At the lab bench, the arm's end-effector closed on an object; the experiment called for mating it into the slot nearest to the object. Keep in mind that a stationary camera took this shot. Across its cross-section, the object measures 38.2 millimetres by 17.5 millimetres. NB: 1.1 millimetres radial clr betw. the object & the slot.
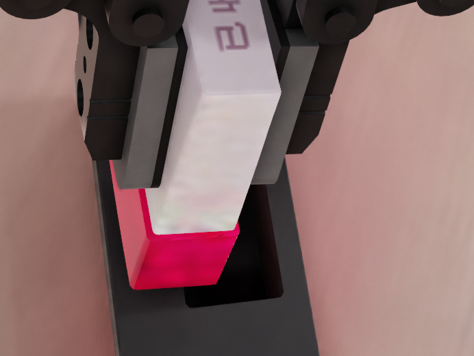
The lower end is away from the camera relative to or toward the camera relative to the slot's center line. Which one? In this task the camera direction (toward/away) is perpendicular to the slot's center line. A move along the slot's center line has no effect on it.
Toward
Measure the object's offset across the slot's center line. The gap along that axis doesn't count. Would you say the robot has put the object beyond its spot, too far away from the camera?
No
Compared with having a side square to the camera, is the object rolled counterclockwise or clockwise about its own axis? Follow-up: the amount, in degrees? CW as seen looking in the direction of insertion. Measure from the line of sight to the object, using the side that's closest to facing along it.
25° counterclockwise
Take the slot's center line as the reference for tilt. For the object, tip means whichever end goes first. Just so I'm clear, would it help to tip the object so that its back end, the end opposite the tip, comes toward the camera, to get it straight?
Yes
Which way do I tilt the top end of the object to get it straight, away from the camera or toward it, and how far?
Toward the camera, 3 degrees
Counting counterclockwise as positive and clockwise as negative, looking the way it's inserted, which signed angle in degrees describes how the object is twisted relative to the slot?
2°
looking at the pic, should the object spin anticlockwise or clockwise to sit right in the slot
clockwise
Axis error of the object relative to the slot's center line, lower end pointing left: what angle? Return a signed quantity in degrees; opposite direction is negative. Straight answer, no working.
10
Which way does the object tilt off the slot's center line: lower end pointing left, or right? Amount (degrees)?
10° left
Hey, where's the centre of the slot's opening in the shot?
(221, 211)
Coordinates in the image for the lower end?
(159, 201)
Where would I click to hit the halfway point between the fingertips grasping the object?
(193, 122)
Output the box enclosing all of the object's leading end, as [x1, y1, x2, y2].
[102, 116, 218, 291]
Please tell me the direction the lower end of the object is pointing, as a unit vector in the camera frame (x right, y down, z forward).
[-0.24, 0.46, 0.85]
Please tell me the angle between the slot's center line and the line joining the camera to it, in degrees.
26
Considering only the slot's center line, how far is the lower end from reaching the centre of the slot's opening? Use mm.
8.8 mm
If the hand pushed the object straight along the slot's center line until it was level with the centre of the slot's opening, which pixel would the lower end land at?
(159, 220)
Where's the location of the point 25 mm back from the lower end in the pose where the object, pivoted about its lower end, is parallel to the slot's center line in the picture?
(159, 139)
